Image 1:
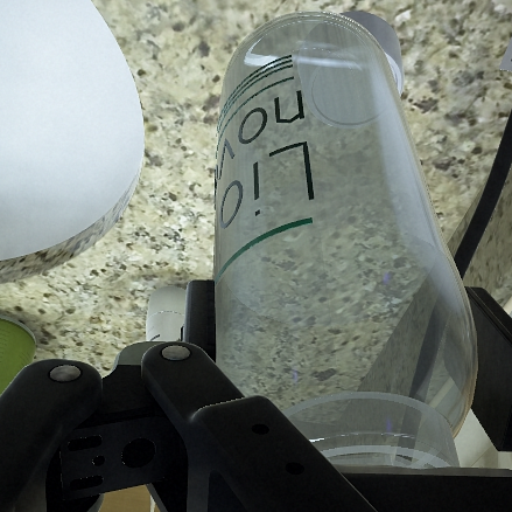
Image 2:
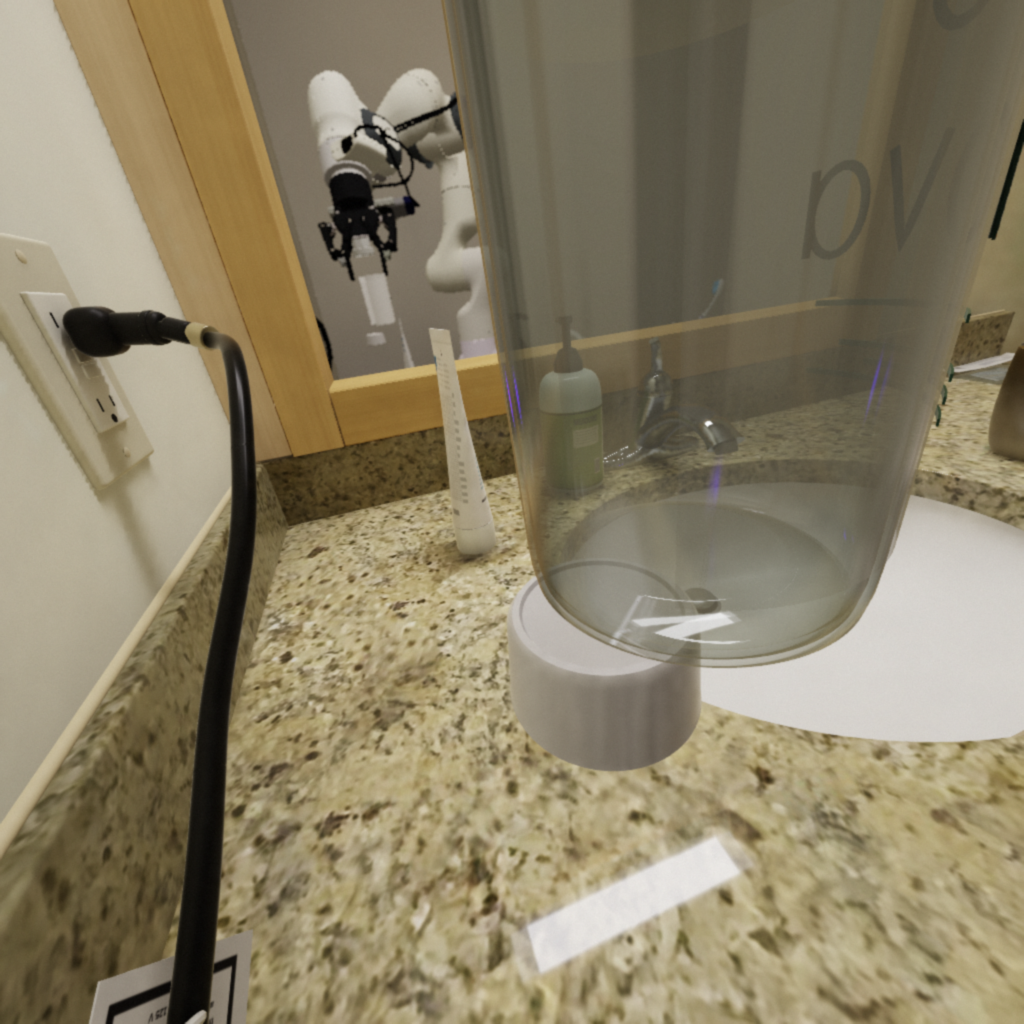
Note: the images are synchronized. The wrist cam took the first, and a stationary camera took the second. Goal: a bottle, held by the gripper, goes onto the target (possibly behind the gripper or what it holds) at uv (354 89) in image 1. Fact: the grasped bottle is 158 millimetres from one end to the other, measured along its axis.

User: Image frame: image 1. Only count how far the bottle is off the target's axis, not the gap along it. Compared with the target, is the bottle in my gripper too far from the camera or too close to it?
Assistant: It's too close to the camera.

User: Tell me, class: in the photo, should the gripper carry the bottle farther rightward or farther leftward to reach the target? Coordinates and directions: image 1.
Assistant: It should carry it farther rightward.

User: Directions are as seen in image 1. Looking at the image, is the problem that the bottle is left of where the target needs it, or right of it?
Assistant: It's left of it.
